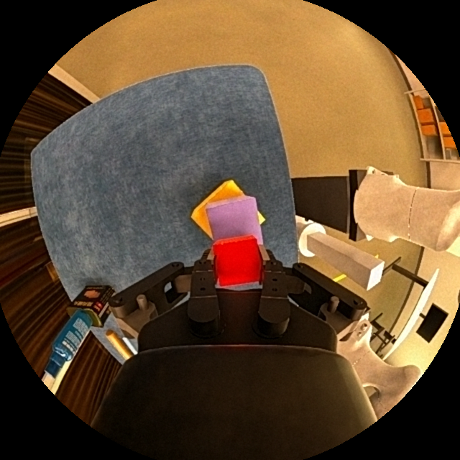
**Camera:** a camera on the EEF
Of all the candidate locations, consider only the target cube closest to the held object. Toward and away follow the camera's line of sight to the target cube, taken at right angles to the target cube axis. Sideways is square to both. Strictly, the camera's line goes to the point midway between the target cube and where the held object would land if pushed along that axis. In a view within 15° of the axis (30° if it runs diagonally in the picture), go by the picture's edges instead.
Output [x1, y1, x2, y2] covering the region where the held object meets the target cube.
[160, 160, 300, 300]
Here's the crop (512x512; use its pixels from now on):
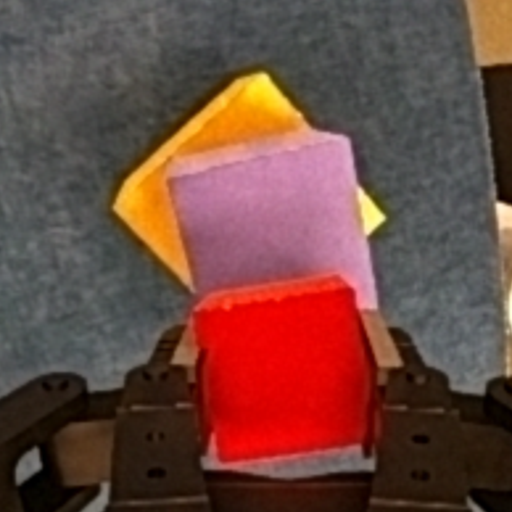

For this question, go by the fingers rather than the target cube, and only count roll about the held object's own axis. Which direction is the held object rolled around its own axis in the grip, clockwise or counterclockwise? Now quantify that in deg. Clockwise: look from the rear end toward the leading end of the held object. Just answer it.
counterclockwise, 9°

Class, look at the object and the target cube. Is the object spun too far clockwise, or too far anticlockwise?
clockwise

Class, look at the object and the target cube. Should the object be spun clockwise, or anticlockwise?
anticlockwise

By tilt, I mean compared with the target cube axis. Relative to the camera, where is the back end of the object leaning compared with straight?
Toward the camera

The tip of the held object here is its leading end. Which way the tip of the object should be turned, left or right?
It should be turned to the left.

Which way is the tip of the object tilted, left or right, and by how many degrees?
Right, 4 degrees

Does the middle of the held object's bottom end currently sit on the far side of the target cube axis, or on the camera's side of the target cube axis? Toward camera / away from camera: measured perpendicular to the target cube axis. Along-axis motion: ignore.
far side

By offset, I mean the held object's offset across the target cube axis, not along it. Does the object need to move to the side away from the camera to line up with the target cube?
No
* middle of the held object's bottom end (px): (285, 347)
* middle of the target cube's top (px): (278, 246)
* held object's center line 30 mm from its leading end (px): (285, 374)
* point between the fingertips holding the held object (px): (286, 353)
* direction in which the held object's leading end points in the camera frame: [0.05, -0.05, 1.00]
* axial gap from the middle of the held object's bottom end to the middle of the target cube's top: 9.9 mm
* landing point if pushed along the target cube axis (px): (278, 333)
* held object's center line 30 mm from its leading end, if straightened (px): (311, 399)
